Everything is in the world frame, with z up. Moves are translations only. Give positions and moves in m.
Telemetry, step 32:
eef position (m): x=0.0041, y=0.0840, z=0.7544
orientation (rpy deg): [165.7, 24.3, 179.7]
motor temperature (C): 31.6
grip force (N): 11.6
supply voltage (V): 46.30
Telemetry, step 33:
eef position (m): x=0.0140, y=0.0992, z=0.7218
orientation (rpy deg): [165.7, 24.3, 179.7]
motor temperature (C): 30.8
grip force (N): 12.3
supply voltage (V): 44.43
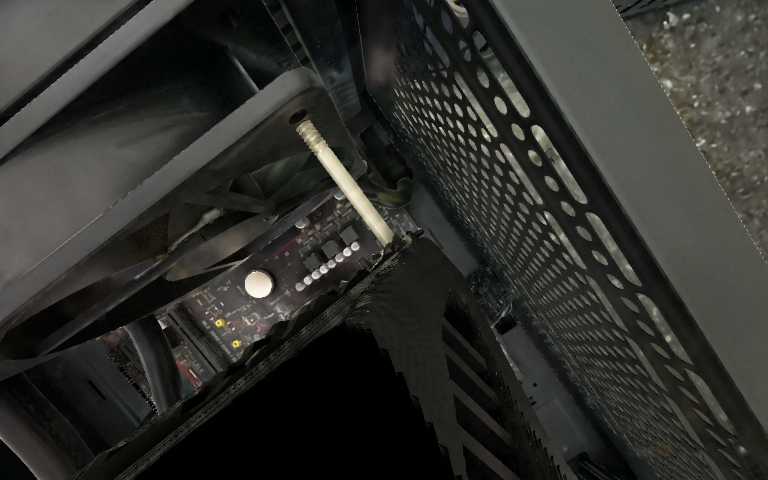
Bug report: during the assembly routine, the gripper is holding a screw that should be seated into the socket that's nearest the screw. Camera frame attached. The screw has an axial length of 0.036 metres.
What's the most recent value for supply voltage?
44.43 V
